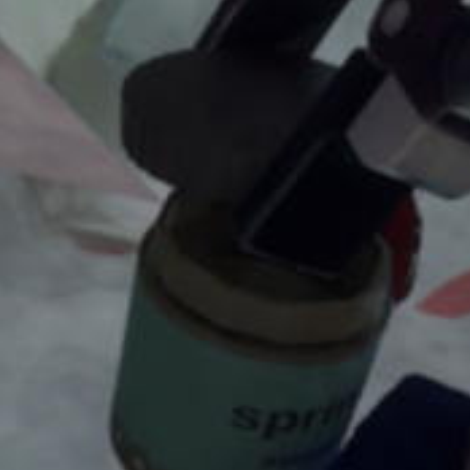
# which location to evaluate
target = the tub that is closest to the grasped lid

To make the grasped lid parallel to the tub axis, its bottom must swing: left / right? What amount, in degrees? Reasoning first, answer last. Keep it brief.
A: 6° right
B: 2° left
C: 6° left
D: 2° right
Bottom at (248, 140)
10 mm back along its center line: (253, 91)
If it were straight, that would be at (259, 91)
The difference has a component of 6.2 px left
At about 5.41 px/mm, that's 6.2 / 5.41 = 1.1 mm
Its upper end leans asin(1.1 / 10) = 6° that way, so its bottom points right
=> C
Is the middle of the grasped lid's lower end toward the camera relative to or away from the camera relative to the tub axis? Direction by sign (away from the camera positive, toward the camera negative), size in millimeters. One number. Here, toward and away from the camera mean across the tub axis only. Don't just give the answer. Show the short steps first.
Bottom at (248, 140), tub at (275, 234)
Gap along the axis ≈ 7.9 mm
Pushed straight on, it lands at (239, 176)
Its miss has a component of 47.4 px away from the camera
Scale that way ≈ 2.52 px/mm
Offset = 47.4 / 2.52 = 18.8 mm
=> +18.8
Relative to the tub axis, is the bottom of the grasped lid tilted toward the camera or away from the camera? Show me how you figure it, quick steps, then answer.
Bottom at (248, 140)
10 mm back along its center line: (253, 91)
If it were straight, that would be at (259, 91)
The difference has a component of 0.9 px toward the camera
At about 1.92 px/mm, that's 0.9 / 1.92 = 0.5 mm
Its upper end leans asin(0.5 / 10) = 3° that way, so its bottom points away from the camera
=> away
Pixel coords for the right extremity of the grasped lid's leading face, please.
(376, 157)
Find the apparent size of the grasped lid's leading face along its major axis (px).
256 px
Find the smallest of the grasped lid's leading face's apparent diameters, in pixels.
114 px
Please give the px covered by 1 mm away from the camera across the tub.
2.8
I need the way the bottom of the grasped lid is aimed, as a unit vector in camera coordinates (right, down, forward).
[-0.06, 0.84, 0.54]
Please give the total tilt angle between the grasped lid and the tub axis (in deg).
7°
